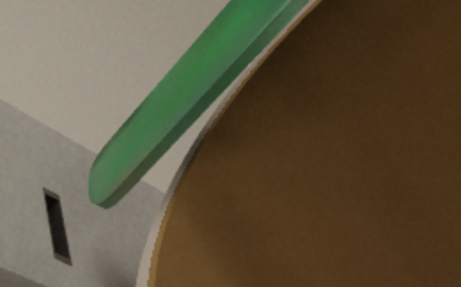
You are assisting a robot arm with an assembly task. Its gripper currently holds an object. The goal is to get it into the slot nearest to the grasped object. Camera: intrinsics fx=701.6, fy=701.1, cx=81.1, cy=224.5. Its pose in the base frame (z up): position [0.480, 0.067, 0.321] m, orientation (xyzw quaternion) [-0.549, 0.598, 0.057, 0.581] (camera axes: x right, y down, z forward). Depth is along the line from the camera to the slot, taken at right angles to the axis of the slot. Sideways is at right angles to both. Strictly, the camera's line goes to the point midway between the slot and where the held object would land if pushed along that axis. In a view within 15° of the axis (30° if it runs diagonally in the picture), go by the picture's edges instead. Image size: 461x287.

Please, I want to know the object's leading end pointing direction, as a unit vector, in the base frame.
[-0.25, 0.96, -0.09]
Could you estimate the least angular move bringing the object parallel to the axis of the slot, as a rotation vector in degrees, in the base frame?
[5, 2, 3]
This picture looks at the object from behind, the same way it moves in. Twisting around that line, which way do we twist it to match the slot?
Counterclockwise.
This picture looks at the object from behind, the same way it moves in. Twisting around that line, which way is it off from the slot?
Clockwise.
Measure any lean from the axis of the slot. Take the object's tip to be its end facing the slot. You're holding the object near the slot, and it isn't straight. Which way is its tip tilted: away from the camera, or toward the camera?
away
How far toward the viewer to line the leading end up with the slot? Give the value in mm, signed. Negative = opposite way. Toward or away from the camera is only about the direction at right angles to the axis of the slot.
0.5
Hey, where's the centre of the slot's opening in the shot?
[56, 225]
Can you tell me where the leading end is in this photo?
[93, 193]
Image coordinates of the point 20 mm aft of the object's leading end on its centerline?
[168, 109]
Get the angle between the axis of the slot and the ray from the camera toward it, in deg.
60°
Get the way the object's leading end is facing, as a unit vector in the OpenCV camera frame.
[-0.57, 0.61, 0.55]
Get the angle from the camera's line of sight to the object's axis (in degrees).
59°
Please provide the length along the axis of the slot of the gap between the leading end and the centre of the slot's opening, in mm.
9.2 mm
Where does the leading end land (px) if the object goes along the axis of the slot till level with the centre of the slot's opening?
[58, 225]
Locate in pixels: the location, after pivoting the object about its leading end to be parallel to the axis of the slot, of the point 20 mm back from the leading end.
[177, 113]
